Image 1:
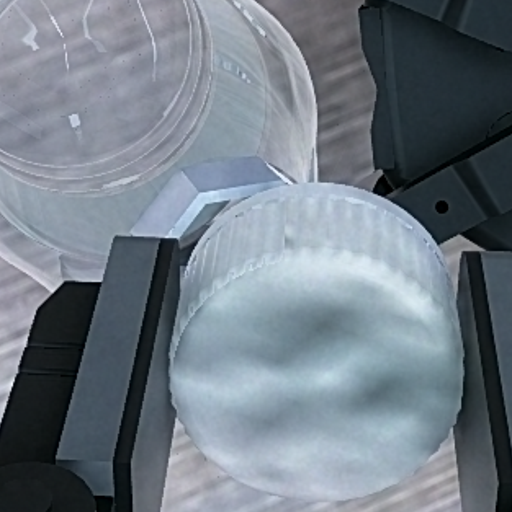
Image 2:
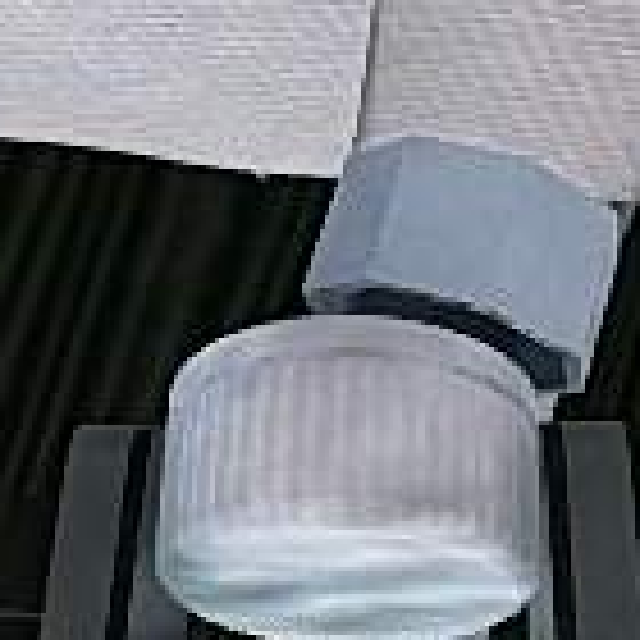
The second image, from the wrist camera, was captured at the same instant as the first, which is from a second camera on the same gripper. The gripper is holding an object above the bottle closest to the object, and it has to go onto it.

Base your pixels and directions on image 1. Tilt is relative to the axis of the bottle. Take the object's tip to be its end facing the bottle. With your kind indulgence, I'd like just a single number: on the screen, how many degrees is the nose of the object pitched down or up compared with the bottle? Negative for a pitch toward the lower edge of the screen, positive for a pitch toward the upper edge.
+12.6°
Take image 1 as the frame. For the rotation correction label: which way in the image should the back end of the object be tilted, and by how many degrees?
Right, 16.2°
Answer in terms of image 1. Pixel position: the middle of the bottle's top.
[252, 284]
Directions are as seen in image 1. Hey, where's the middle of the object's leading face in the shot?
[317, 303]
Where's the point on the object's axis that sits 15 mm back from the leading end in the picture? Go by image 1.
[315, 377]
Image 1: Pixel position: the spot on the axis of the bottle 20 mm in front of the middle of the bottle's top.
[296, 341]
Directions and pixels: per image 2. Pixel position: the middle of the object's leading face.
[353, 408]
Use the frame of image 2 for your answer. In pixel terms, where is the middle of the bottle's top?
[443, 342]
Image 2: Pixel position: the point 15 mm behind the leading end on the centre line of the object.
[349, 572]
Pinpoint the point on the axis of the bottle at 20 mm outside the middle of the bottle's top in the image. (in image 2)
[377, 562]
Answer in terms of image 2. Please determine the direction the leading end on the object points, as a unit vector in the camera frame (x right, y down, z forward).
[0.02, -0.92, 0.39]
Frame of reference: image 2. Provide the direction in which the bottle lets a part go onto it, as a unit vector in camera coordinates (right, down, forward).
[0.29, -0.94, 0.16]
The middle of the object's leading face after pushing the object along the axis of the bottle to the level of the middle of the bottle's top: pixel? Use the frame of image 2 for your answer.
[379, 325]
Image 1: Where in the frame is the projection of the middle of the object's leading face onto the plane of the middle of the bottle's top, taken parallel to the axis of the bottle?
[299, 282]
